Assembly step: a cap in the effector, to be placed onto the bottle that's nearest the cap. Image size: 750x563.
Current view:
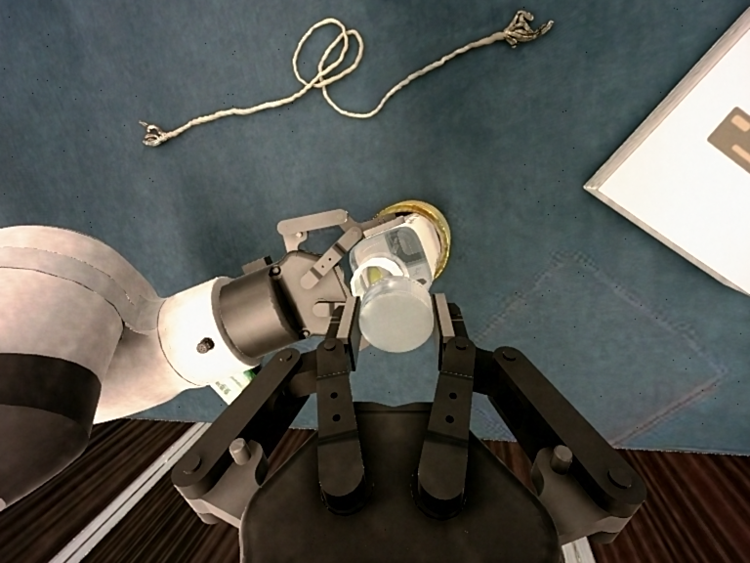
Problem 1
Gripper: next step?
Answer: Swing the cap's tail end 10° left and 10° toward the top of the picture, pivoting on its leading end. Shift the cap 19.5 mm left. Then guide it straight on.
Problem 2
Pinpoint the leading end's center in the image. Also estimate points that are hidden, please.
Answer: (396, 306)
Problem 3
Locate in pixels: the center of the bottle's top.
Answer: (375, 287)
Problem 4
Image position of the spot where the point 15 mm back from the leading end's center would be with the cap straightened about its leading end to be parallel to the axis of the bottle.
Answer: (390, 316)
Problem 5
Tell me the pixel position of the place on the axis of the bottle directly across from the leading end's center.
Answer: (364, 302)
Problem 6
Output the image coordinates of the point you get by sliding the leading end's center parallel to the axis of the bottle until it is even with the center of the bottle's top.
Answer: (404, 290)
